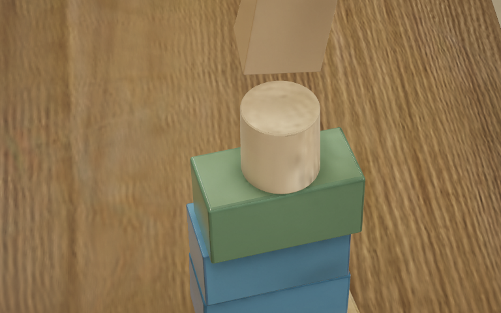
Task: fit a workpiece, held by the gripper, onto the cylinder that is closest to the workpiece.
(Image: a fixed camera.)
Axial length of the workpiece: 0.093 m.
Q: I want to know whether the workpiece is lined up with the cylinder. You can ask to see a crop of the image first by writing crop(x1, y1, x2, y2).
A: crop(150, 0, 390, 240)
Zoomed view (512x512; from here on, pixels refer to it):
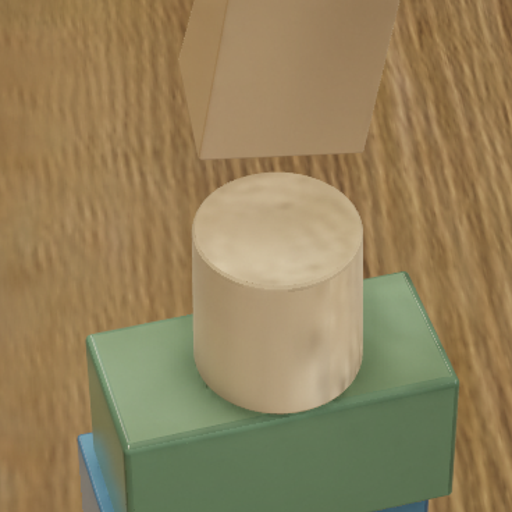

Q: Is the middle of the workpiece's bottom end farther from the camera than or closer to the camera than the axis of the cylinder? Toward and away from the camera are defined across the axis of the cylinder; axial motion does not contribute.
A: Closer

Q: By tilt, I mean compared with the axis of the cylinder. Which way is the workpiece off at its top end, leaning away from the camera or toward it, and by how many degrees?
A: Toward the camera, 8°

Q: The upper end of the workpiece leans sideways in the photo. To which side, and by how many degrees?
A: Right, 10°

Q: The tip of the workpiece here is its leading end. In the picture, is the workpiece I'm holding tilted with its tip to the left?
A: Yes
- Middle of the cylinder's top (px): (277, 226)
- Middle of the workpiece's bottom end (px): (270, 113)
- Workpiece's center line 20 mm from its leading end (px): (291, 30)
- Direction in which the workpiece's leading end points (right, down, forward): [-0.16, 0.59, 0.79]
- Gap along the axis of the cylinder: 26.8 mm
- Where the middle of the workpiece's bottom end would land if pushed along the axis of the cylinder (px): (270, 234)
